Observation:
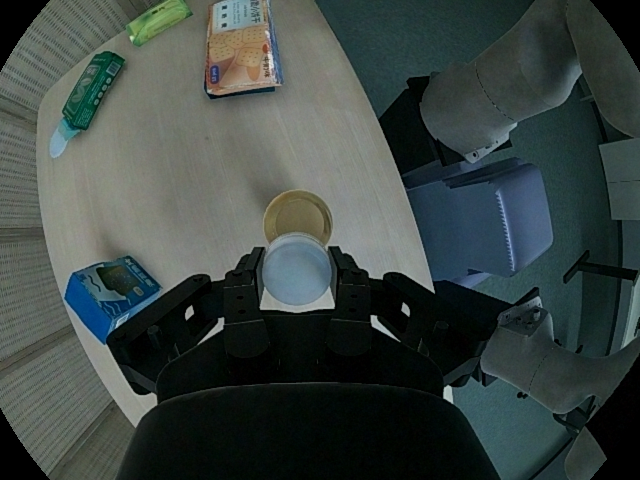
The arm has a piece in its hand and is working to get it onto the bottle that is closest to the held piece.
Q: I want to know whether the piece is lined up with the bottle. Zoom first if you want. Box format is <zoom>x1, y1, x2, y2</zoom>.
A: <zoom>200, 150, 410, 360</zoom>
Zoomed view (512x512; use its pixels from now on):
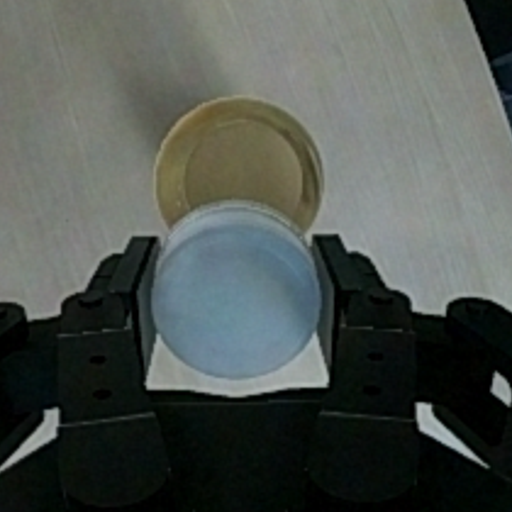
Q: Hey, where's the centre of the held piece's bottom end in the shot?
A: [235, 275]
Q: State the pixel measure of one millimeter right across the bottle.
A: 3.4
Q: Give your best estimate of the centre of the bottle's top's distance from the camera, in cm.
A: 17.9 cm
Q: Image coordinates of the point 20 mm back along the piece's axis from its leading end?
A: [236, 309]
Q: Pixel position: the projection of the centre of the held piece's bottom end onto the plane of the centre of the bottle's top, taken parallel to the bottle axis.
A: [233, 263]
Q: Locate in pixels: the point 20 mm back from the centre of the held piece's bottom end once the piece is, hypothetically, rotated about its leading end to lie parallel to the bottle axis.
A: [237, 289]
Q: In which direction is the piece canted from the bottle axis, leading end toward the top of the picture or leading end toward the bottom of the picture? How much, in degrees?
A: Up, 14°
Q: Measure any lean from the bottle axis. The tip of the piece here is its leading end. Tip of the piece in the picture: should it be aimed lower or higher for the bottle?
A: lower
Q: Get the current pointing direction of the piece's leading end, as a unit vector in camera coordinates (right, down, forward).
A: [-0.10, -0.30, 0.95]
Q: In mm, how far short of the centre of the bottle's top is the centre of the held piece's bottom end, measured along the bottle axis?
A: Can't tell exactly from nearly end-on: probably 11 to 30 mm. A look from the side would help.
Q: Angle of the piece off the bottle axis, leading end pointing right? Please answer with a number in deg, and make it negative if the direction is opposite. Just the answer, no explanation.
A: 1
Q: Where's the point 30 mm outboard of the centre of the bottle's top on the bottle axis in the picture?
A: [247, 181]
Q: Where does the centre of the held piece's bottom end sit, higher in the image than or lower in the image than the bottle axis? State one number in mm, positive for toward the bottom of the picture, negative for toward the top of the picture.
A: 24.2
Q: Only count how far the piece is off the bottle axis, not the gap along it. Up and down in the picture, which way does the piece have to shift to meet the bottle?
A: Up
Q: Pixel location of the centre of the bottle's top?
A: [243, 181]
